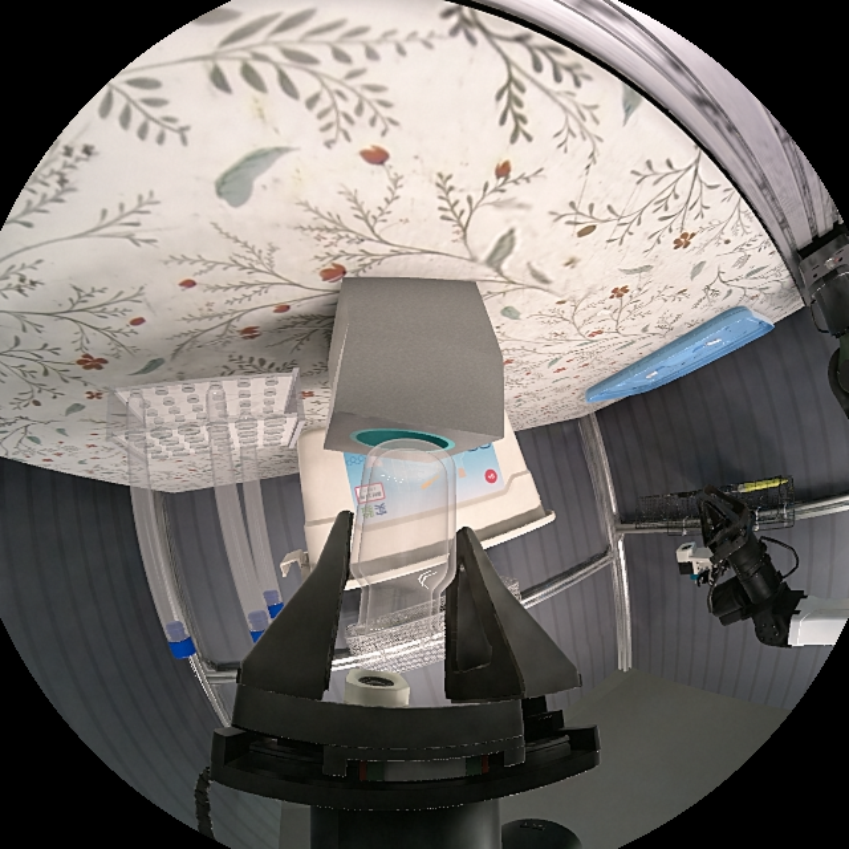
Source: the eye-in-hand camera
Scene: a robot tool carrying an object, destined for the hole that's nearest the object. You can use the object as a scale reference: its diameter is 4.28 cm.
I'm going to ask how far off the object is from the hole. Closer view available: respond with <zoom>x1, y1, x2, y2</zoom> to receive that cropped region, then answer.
<zoom>210, 350, 560, 700</zoom>
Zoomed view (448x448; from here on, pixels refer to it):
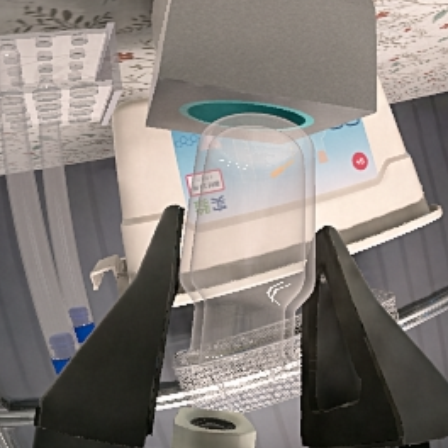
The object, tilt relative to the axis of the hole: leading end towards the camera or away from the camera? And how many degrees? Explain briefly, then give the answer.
If it were straight, the object would be seen about 81° from end-on
It's seen about 59° from end-on
Its back end leans 81 - 59 = 22° towards the camera, so its leading end points away from the camera
Answer: 22° away
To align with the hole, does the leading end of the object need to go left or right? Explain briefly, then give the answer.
Leading end at (256, 140), hole at (246, 117)
Gap along the axis ≈ 8.1 mm
Pushed straight in, it lands at (258, 119)
Its miss has a component of 12.4 px right
Scale that way ≈ 2.66 px/mm
Offset = 12.4 / 2.66 = 4.7 mm
Answer: left
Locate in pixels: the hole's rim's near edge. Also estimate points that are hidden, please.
(246, 103)
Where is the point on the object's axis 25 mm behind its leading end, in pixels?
(252, 202)
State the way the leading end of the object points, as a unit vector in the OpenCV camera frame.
[0.04, -0.79, 0.61]
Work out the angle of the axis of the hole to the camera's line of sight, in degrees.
78
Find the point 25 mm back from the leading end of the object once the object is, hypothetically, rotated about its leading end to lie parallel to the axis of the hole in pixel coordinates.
(251, 207)
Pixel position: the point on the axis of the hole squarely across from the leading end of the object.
(244, 139)
